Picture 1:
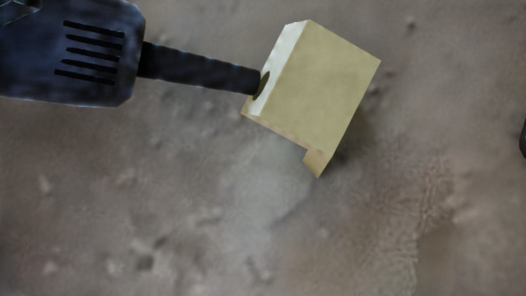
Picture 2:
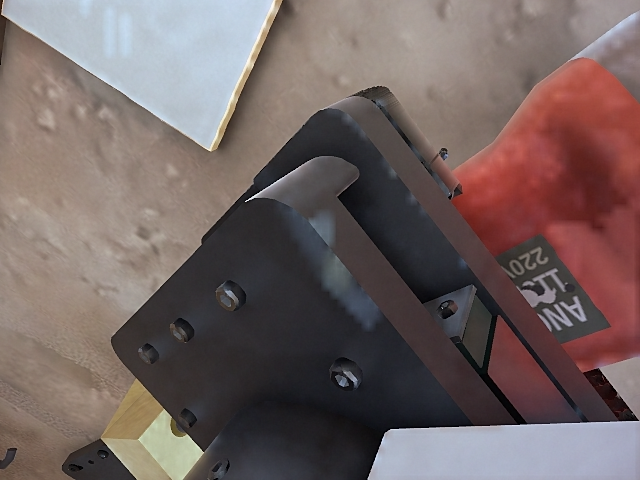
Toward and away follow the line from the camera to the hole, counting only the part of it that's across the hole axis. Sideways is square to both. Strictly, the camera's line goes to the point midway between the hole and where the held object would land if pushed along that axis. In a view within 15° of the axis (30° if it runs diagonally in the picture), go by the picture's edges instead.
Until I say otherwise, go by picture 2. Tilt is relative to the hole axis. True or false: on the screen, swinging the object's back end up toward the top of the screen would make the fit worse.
True

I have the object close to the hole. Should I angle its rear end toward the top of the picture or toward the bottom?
Bottom

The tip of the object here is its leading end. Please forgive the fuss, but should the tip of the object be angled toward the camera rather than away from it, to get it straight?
Yes

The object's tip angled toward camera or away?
away
